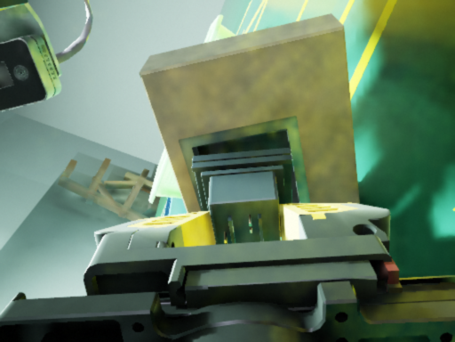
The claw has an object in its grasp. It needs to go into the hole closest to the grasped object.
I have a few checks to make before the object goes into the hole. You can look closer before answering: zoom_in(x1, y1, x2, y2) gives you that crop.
zoom_in(120, 50, 350, 280)
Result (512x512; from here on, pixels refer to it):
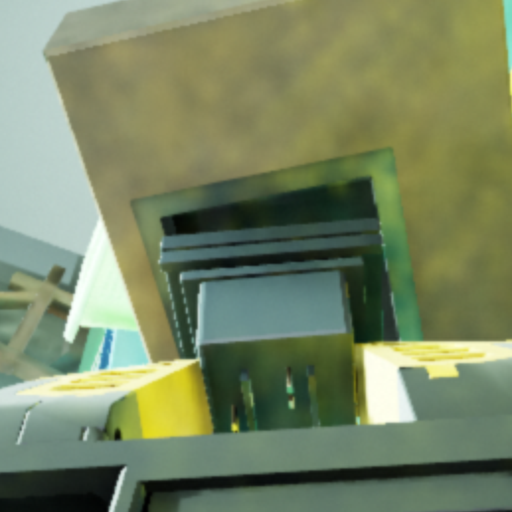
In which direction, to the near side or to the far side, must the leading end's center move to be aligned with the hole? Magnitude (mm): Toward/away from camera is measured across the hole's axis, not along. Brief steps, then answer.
Leading end at [278, 310], hole at [286, 290]
Gap along the axis ≈ 9.3 mm
Pushed straight in, it lands at [278, 287]
Its miss has a component of 3.8 px to the near side
Scale that way ≈ 3.86 px/mm
Offset = 3.8 / 3.86 = 1.0 mm
=> 1.0 mm to the far side
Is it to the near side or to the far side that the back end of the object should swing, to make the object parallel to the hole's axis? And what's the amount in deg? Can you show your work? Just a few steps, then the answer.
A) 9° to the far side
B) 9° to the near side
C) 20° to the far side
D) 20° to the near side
If it were straight, the object would be seen about 33° from end-on
It's seen about 42° from end-on
Its back end leans 42 - 33 = 9° to the far side, so its leading end points to the near side
=> B
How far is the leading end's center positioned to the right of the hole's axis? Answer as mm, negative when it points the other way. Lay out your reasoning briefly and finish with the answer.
Leading end at [278, 310], hole at [286, 290]
Gap along the axis ≈ 9.3 mm
Pushed straight in, it lands at [278, 287]
Its miss has a component of 8.4 px left
Scale that way ≈ 4.53 px/mm
Offset = 8.4 / 4.53 = 1.9 mm
=> -1.9
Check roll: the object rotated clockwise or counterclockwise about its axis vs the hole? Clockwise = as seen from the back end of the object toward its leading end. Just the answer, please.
clockwise
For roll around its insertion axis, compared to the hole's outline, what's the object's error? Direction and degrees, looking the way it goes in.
Clockwise 7°
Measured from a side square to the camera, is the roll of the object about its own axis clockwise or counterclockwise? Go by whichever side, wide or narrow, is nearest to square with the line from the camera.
counterclockwise
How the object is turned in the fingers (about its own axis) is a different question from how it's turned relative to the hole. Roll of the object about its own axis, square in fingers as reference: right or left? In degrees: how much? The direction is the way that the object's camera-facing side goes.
0°
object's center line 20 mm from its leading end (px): [281, 379]
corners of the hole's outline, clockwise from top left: [159, 217], [371, 175], [403, 358], [212, 391]
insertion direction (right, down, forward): [0.02, -0.51, 0.86]
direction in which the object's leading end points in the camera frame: [0.01, -0.64, 0.77]
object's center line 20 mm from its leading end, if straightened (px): [280, 367]
